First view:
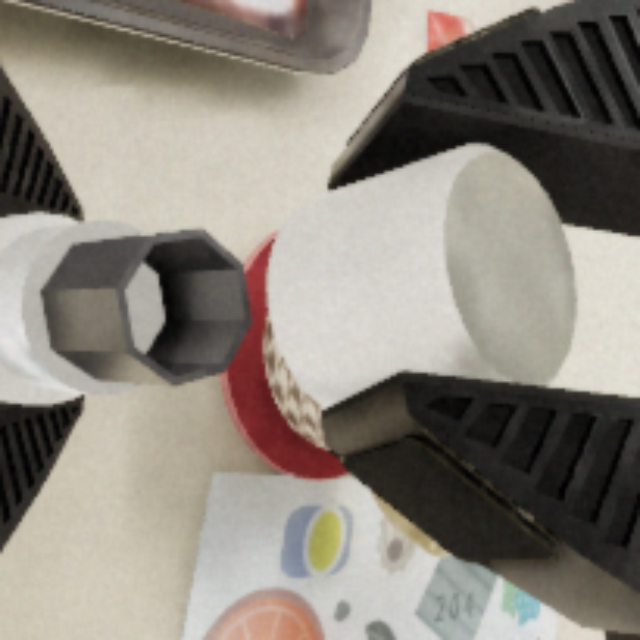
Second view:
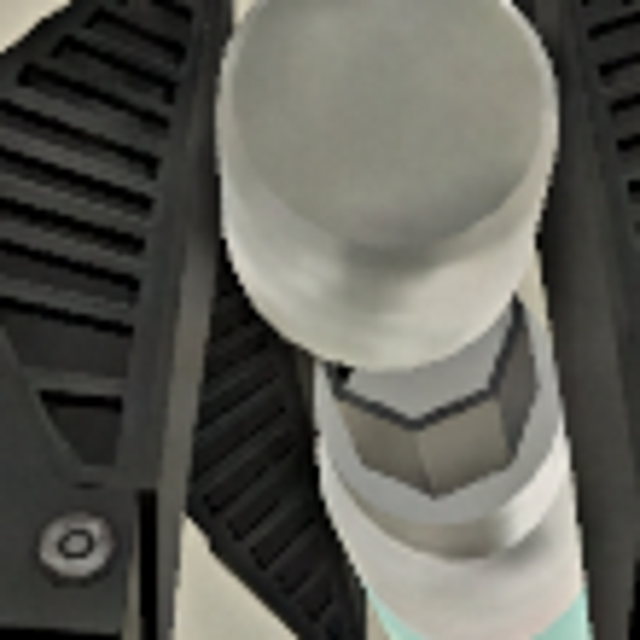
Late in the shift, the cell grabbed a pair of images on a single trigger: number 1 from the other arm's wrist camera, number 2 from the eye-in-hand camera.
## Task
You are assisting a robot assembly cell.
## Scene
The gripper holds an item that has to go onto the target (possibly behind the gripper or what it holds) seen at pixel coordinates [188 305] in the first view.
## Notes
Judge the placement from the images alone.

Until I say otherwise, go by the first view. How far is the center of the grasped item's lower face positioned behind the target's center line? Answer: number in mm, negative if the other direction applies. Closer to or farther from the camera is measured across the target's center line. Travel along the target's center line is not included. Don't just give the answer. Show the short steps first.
The first view: leading end at (353, 305), target at (188, 305)
The second view: leading end at (376, 209), target at (414, 315)
Let g be the gap along the axis, d the offset away from the first view's camera, and s the offset downward in the first view
s ≈ 0.4 mm
In the first view it looks 21.1 mm out along the axis: 0.57 g + 0.82 d = 21.1
In the second view it looks 10.1 mm out along the axis: 0.37 g - 0.93 d + 0.06 s = 10.1
Solving: g = 33.5 mm, d = 2.5 mm
Answer: 2.5
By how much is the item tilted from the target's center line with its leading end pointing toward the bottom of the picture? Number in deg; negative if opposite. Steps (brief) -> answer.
Leading end at (353, 305)
20 mm back along its center line: (476, 277)
If it were straight, that would be at (473, 303)
The difference has a component of 26.3 px toward the top of the picture
At about 8.42 px/mm, that's 26.3 / 8.42 = 3.1 mm
Its tail end leans asin(3.1 / 20) = 9° that way, so its leading end points toward the bottom of the picture
Answer: 9
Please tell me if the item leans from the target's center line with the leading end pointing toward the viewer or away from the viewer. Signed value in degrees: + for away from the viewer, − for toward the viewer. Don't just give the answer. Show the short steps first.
If it were straight, the item would be seen about 44° from end-on
It's seen about 48° from end-on
Its tail end leans 48 - 44 = 4° away from the viewer, so its leading end points toward the viewer
Answer: -4
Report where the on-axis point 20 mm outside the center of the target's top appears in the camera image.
(272, 304)
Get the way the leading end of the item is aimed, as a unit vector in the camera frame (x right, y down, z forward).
[-0.77, 0.17, 0.61]
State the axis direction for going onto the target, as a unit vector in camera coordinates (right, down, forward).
[-0.75, 0.02, 0.66]
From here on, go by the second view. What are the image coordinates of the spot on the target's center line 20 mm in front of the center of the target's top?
(392, 241)
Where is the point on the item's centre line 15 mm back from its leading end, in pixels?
(382, 143)
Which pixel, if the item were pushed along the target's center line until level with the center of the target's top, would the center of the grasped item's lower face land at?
(415, 337)
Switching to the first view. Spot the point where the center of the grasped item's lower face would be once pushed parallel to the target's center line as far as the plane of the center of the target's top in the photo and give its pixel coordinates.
(202, 308)
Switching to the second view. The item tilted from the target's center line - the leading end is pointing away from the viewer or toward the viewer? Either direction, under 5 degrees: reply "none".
none
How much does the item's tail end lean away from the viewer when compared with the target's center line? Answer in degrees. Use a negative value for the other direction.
-4
